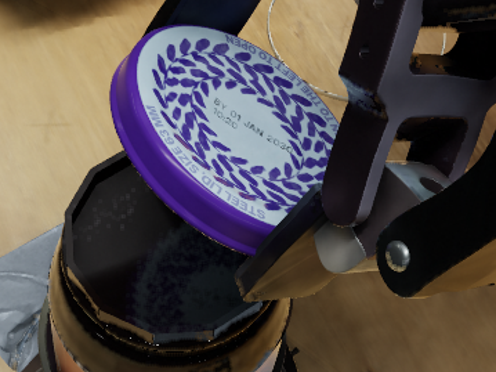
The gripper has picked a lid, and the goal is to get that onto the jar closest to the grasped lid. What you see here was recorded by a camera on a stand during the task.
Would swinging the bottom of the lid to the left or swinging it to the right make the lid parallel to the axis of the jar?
Right

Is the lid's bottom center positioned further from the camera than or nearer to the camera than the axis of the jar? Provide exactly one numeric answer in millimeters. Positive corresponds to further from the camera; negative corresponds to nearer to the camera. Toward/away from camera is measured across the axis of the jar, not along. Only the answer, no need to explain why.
4.1

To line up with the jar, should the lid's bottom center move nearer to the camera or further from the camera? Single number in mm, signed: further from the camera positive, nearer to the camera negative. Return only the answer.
-4.1

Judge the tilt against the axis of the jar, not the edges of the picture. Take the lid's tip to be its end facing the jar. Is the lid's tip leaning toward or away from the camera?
It's leaning toward the camera.

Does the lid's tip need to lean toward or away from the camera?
It needs to lean away from the camera.

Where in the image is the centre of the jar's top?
x=173, y=231

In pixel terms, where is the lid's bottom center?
x=229, y=148

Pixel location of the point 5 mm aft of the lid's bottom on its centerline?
x=241, y=135

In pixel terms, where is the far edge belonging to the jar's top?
x=185, y=138

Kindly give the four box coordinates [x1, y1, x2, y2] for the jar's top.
[64, 139, 284, 333]

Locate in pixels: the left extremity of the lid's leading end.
x=109, y=83

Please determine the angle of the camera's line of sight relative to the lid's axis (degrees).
56

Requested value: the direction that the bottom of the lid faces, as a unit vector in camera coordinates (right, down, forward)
[-0.48, 0.59, 0.65]

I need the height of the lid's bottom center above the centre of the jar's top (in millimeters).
37.8

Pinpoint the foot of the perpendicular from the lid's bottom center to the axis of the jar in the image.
x=179, y=157

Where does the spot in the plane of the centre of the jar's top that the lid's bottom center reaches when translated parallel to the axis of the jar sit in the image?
x=218, y=223

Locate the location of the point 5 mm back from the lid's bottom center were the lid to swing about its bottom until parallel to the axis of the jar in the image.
x=231, y=137
